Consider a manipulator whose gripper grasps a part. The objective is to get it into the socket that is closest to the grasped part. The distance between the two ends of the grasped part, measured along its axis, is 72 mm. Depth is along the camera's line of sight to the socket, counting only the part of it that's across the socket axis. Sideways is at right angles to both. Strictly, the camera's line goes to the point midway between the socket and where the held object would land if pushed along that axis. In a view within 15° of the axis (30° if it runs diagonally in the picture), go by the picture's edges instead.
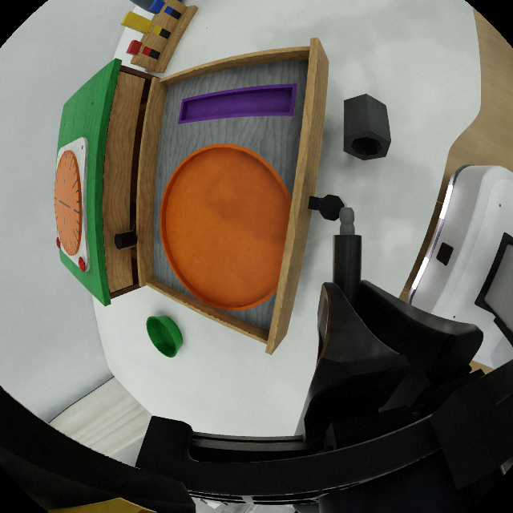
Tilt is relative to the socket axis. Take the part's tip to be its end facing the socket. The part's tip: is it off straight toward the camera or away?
Toward, by 13°.
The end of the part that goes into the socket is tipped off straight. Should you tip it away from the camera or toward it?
away
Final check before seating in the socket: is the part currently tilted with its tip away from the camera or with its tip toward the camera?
It is tilted with its tip 13° toward the camera.
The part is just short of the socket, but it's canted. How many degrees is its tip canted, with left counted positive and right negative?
+6°
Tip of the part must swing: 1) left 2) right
2
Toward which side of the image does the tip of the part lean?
Left
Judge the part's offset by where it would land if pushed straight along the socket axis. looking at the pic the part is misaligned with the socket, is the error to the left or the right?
to the left
